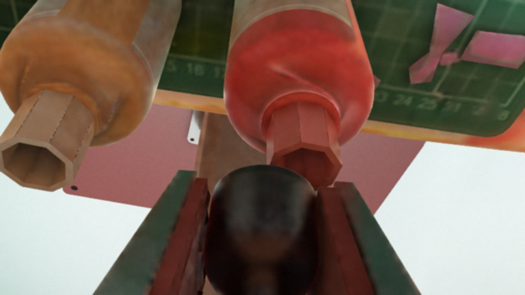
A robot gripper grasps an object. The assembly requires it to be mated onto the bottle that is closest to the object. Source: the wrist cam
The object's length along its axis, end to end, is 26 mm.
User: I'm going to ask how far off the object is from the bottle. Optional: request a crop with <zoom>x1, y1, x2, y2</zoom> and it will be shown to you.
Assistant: <zoom>140, 45, 390, 295</zoom>
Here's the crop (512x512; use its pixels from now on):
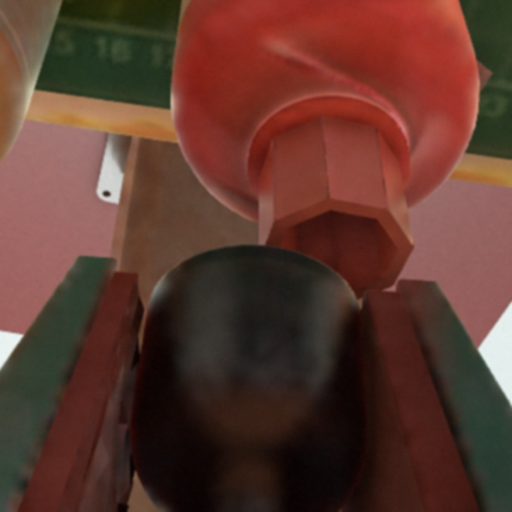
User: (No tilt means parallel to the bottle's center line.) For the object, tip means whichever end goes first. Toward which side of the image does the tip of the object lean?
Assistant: Right
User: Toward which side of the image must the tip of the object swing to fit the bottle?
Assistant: Left
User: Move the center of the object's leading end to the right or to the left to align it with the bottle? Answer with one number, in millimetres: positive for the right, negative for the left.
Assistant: 7.8
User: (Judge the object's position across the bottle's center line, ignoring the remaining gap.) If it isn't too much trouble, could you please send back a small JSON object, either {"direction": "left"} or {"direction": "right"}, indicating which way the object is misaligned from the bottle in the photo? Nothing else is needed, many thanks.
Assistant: {"direction": "left"}
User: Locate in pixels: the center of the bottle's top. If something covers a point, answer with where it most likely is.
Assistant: (336, 254)
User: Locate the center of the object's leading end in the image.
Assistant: (254, 317)
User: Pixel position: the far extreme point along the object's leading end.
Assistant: (259, 382)
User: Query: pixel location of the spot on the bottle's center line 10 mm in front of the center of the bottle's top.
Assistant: (342, 336)
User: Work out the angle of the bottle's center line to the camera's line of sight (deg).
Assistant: 46°
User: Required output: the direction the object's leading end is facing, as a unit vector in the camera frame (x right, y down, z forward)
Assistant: [0.04, -0.67, 0.74]
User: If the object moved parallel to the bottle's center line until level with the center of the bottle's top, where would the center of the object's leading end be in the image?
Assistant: (254, 254)
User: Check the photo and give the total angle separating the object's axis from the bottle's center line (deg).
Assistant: 2°
